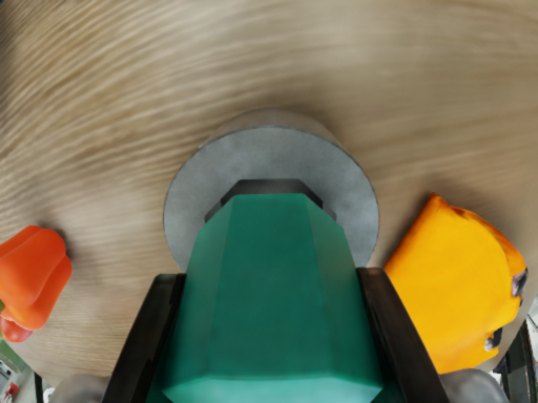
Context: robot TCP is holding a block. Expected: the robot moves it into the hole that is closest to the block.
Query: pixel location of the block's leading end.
(270, 251)
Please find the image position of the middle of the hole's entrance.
(270, 239)
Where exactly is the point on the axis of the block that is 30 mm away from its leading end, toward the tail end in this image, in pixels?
(272, 359)
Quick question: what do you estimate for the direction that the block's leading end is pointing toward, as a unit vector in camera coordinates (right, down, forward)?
[0.00, -0.56, 0.83]
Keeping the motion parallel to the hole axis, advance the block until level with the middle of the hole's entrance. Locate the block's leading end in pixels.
(271, 234)
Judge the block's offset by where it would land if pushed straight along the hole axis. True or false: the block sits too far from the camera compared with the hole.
False
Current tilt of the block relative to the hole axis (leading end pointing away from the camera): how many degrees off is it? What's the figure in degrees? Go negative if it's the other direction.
-8
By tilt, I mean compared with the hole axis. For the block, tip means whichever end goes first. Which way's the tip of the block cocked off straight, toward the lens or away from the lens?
Toward
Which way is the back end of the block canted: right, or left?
It's canted right.
